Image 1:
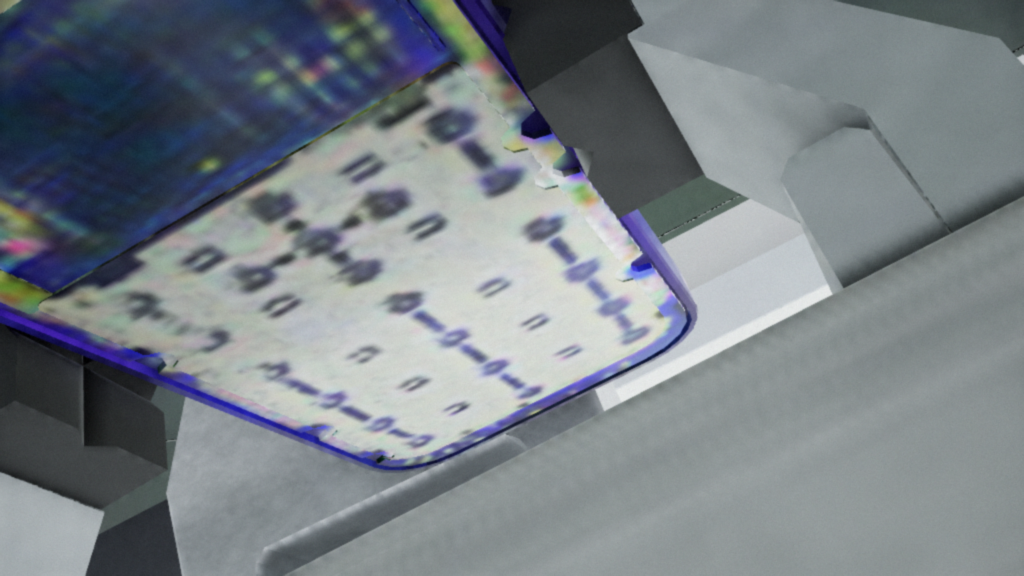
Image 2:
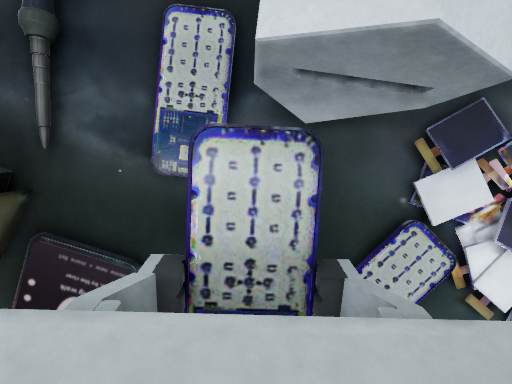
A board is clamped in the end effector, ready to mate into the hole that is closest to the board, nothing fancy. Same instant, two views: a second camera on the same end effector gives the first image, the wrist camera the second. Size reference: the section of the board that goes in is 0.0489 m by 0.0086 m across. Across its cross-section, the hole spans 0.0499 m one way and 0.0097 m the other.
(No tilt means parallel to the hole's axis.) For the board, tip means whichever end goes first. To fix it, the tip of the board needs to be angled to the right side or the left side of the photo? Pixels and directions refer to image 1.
It needs to be angled to the left side.
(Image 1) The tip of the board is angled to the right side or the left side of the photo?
It is angled to the right side.
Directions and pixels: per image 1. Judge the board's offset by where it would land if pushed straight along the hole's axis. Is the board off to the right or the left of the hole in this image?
The right
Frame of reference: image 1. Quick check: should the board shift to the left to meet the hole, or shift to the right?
It should shift to the left.
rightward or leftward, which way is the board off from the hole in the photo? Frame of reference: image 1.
rightward
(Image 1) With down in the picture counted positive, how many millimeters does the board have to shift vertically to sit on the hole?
12.7 mm
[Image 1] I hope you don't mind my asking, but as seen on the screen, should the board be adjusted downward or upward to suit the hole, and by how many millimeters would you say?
Downward, 12.7 mm
